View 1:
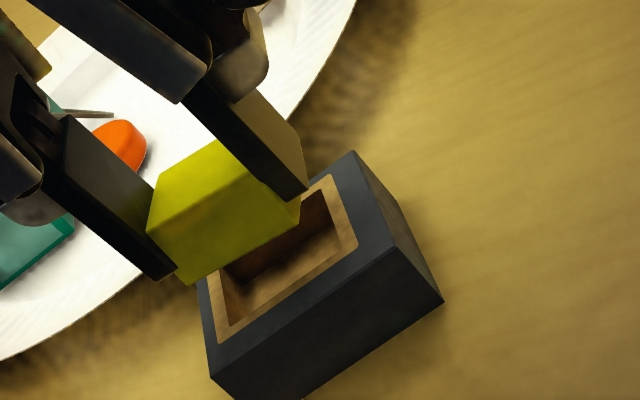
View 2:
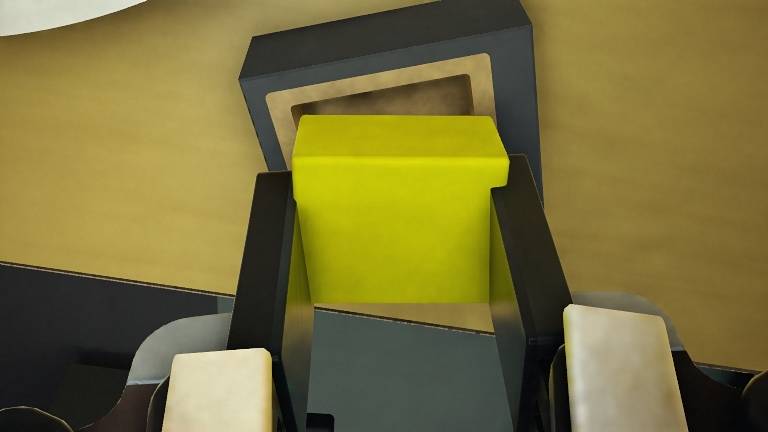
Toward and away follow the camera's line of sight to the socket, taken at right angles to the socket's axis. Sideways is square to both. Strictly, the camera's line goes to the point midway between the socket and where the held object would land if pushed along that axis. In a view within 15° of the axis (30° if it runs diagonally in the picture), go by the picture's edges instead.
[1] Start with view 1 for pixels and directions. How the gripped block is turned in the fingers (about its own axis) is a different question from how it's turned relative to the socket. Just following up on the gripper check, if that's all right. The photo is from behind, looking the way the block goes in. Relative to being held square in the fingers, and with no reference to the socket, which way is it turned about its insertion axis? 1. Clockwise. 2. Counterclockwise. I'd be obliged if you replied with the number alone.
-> 1

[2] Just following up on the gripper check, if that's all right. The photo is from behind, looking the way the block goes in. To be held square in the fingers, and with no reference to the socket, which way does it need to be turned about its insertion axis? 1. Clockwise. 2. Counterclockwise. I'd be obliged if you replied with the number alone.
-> 2

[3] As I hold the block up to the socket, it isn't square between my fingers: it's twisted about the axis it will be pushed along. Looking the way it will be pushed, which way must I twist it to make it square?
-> Counterclockwise

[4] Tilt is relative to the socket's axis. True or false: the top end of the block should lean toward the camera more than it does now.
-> True

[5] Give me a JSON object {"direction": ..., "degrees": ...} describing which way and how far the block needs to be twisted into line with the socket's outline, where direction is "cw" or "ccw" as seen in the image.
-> {"direction": "ccw", "degrees": 11.6}
